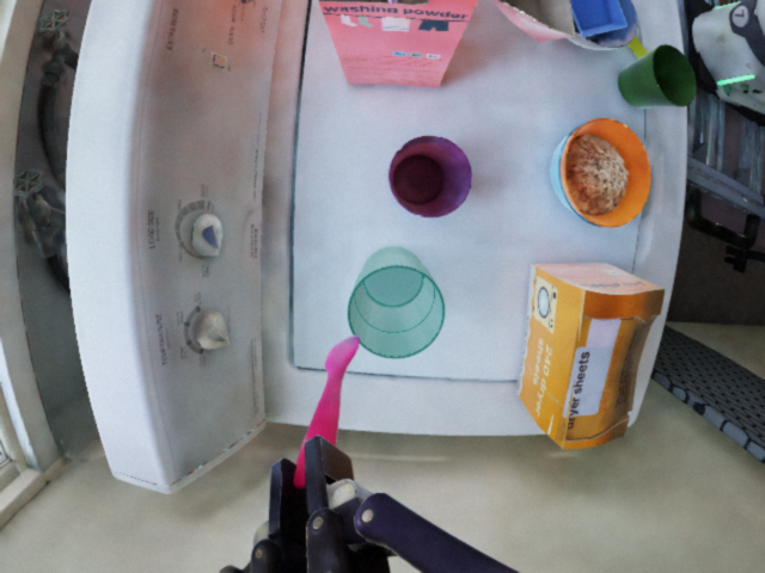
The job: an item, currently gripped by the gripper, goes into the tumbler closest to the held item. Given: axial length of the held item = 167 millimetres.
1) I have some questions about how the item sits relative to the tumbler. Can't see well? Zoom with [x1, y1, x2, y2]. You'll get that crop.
[150, 140, 480, 470]
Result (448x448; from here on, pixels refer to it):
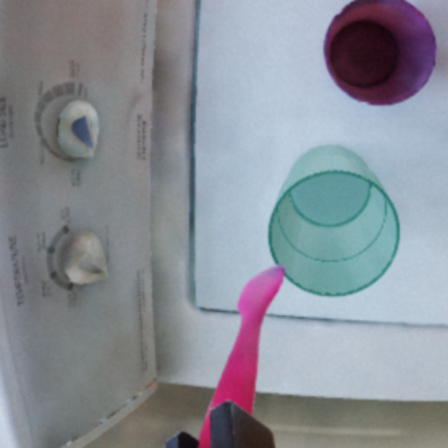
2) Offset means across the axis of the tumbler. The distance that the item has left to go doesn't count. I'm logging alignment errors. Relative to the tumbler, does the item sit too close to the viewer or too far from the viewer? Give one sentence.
It sits too far from the viewer.
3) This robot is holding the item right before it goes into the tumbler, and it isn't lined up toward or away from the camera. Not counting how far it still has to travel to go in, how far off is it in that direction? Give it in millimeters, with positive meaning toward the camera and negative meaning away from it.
-23.0 mm
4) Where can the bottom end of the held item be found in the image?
(265, 271)
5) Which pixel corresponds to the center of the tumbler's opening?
(334, 235)
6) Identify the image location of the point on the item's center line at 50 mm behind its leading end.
(255, 306)
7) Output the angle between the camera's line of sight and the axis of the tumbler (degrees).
17°
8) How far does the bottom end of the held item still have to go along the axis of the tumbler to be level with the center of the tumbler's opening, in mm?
Unclear at this size: roughly 0 to 15 mm. A closer look would help.
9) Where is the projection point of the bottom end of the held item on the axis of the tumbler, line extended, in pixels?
(334, 241)
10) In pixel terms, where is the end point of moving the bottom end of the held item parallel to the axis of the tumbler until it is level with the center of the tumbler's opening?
(267, 264)
